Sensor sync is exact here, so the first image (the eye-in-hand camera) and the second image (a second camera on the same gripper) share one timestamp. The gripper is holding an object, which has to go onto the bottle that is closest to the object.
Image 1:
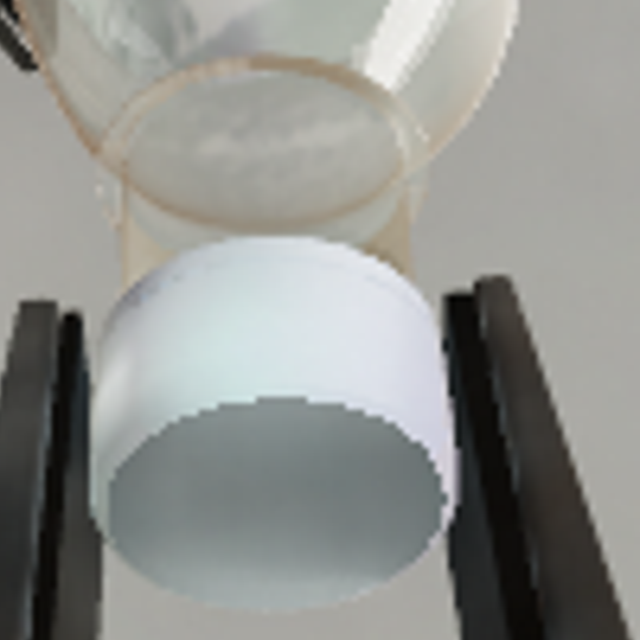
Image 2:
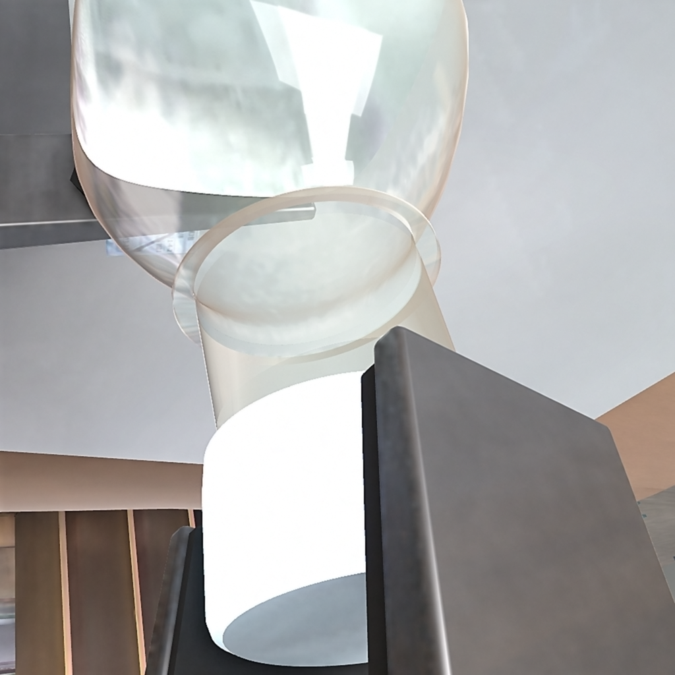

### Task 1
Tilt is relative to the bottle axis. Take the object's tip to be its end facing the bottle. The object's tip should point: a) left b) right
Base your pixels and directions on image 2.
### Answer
a
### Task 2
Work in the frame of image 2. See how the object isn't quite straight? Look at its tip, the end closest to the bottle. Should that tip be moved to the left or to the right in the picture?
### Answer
Left
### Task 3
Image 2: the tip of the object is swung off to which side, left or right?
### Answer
right
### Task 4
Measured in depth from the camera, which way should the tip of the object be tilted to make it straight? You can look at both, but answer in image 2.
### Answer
Toward the camera
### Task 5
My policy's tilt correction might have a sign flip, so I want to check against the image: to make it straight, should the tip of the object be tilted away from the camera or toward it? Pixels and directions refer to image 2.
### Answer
The tip should be tilted toward the camera.
